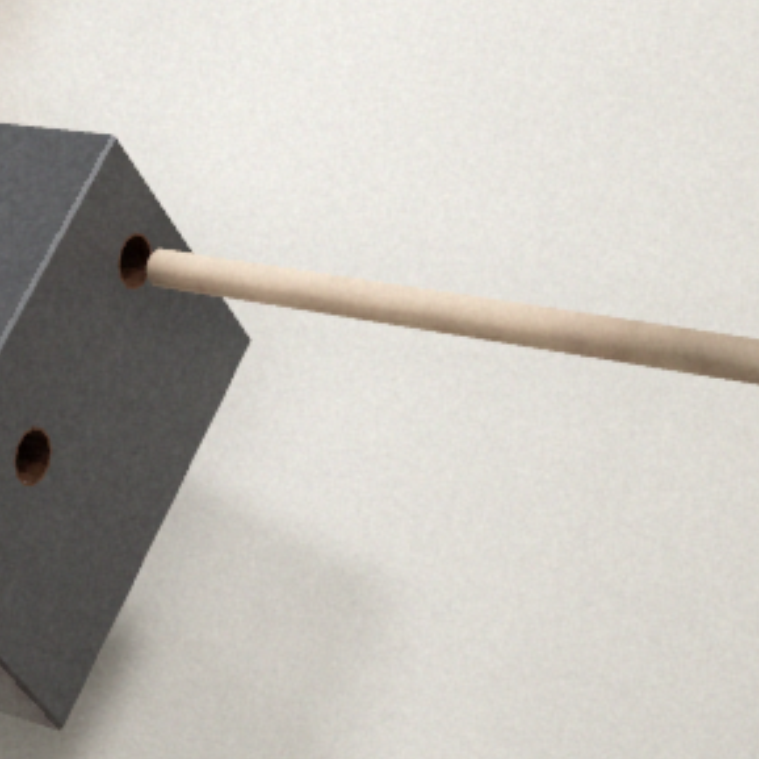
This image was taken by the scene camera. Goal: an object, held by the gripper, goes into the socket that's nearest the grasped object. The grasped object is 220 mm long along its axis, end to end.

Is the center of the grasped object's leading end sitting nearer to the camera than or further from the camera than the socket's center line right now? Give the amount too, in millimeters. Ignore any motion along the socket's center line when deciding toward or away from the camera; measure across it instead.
2 mm further
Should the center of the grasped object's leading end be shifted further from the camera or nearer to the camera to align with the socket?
Nearer
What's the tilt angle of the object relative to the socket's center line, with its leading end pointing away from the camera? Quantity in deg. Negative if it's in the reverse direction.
-0.5
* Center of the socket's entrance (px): (135,261)
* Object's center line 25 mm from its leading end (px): (358,299)
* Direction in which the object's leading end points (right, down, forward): [-0.76, -0.08, 0.64]
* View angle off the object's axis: 56.0°
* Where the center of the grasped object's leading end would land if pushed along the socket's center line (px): (146,265)
